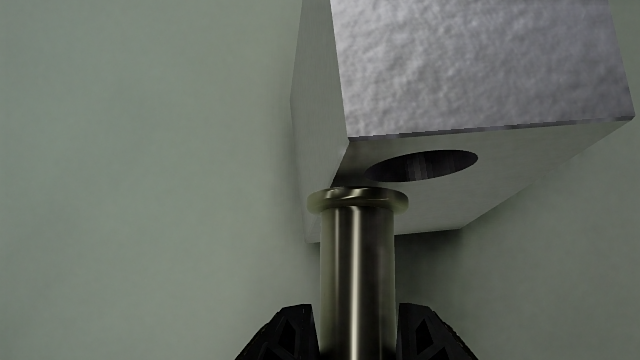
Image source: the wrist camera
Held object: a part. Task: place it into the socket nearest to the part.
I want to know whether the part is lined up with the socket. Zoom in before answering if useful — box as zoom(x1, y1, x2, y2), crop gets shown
zoom(190, 0, 550, 360)
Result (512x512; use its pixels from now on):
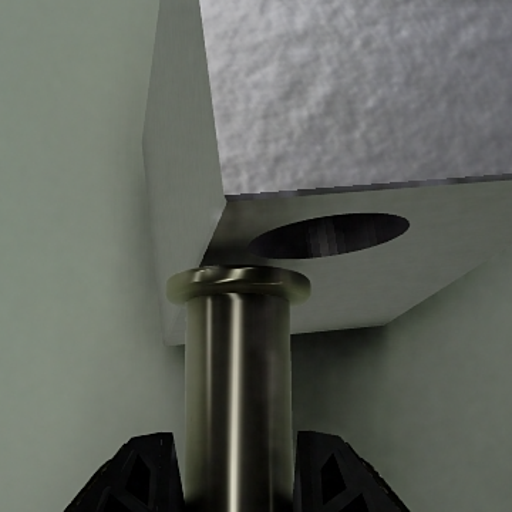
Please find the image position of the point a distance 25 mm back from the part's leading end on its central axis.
(238, 478)
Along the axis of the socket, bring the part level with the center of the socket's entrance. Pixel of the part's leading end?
(235, 263)
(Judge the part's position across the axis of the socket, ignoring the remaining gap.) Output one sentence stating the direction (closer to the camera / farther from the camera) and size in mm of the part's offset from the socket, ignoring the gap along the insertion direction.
The part is 6.7 mm farther from the camera.
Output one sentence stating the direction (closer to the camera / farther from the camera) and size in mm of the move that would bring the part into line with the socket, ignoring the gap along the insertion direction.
Move it 6.7 mm closer to the camera.
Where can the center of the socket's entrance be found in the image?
(328, 237)
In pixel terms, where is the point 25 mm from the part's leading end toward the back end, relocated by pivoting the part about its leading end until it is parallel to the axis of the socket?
(262, 476)
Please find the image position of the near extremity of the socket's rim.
(329, 215)
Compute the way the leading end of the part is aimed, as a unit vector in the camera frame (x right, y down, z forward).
[0.01, -0.97, 0.25]
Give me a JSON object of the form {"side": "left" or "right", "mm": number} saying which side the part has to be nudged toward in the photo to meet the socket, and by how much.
{"side": "right", "mm": 12.0}
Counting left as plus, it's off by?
12.0 mm
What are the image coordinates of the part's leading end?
(237, 280)
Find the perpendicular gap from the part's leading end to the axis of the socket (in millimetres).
13.7 mm
